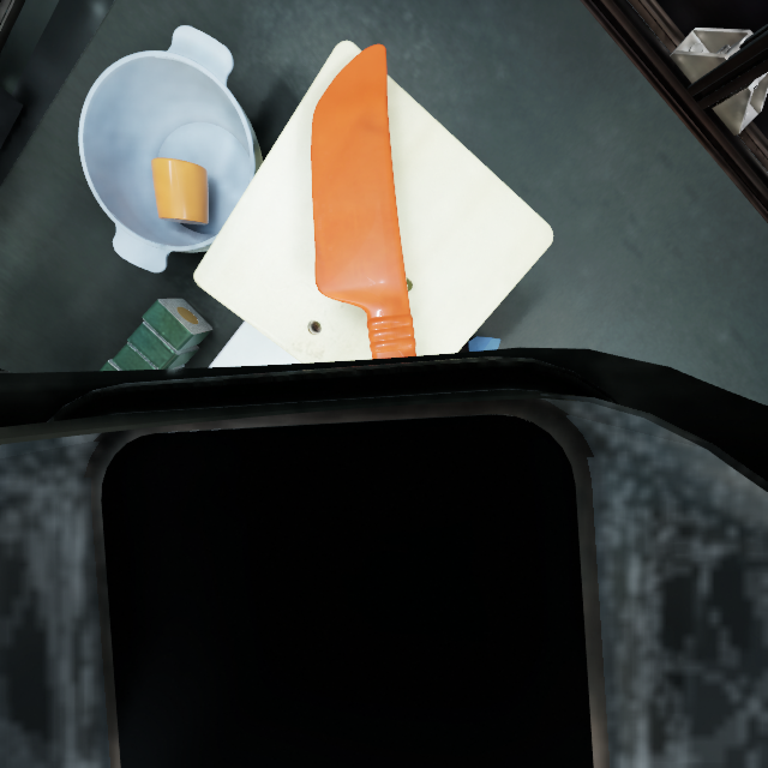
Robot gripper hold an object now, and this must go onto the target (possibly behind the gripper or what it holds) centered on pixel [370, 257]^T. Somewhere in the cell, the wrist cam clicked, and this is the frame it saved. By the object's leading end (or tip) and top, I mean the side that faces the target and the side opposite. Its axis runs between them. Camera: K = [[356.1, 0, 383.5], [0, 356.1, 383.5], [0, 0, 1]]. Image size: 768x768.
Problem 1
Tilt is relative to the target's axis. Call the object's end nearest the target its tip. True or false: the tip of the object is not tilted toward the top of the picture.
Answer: True
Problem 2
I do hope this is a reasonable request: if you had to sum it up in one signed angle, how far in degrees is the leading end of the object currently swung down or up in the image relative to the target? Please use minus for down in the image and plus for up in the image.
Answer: -11.9°
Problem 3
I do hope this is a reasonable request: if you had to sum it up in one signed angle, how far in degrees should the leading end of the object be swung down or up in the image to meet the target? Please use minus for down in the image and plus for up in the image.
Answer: +11.9°
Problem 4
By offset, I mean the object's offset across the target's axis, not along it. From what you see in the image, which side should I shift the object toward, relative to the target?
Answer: The left
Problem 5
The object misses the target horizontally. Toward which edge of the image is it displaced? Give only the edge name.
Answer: right
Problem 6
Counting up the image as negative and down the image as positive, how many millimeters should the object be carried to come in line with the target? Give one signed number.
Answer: -9.8 mm
